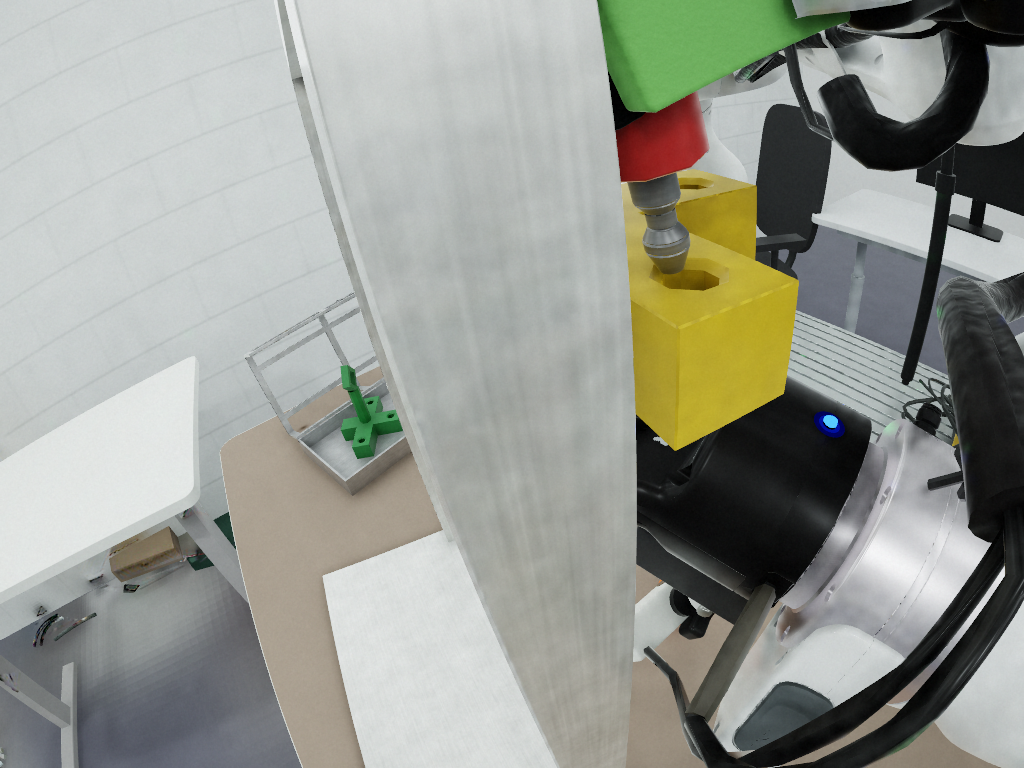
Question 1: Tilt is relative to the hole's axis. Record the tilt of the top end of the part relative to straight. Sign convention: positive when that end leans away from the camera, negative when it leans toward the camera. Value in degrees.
-5°
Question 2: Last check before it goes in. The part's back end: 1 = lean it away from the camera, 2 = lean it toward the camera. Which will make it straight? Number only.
1
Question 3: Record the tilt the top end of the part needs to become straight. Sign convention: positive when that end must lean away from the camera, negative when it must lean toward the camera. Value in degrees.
5°
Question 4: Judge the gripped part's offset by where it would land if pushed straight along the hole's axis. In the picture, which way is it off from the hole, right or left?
left
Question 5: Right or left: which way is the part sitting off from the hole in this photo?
left
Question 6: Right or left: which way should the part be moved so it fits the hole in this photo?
right
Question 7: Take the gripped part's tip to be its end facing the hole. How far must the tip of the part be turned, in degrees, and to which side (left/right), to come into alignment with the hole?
9 degrees, left
